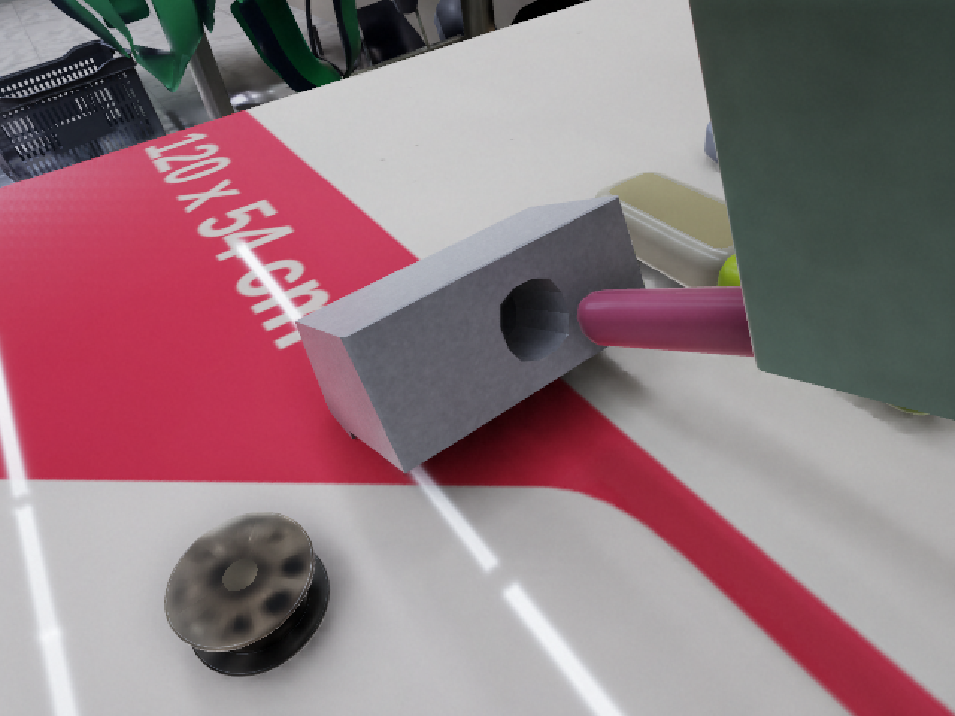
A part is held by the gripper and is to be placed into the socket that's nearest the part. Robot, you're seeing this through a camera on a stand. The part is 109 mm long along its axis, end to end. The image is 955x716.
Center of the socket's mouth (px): [535, 320]
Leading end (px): [586, 316]
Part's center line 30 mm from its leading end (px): [716, 319]
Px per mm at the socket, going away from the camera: 4.3
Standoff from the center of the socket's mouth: 3 mm
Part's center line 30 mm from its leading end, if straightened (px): [705, 331]
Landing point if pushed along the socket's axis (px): [577, 315]
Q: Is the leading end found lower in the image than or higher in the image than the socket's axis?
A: Higher
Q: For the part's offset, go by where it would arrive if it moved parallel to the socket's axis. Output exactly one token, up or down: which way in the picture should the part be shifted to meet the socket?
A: down
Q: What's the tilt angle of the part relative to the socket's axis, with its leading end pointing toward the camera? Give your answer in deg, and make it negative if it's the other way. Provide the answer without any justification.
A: 4
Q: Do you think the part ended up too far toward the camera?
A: No
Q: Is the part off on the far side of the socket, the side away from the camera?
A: Yes
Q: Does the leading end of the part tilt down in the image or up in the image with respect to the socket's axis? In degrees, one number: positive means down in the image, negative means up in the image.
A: 4
